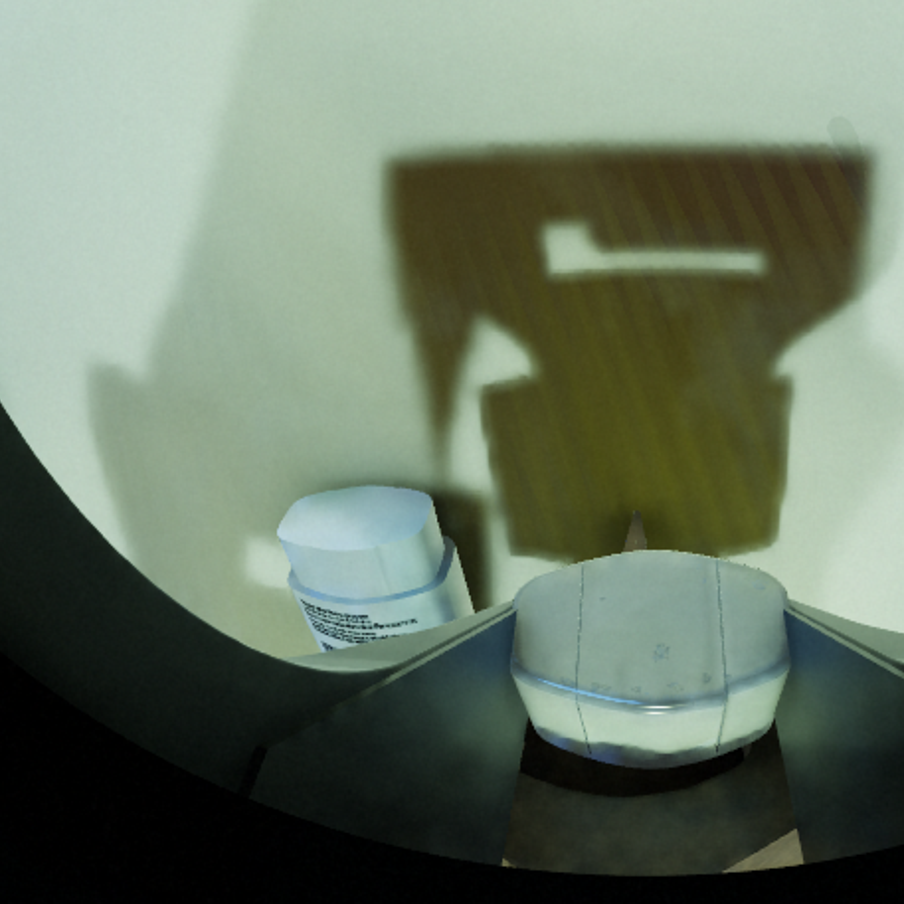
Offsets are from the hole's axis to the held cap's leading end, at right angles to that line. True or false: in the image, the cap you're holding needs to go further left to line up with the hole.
True
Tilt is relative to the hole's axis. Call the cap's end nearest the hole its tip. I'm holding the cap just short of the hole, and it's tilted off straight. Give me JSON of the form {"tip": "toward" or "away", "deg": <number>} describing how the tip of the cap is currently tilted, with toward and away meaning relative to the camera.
{"tip": "away", "deg": 13}
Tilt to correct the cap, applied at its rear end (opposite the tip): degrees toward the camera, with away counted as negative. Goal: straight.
-13°
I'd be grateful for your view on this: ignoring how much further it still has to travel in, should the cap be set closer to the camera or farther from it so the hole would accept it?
closer
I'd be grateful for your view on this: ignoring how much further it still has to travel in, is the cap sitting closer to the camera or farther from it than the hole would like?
farther
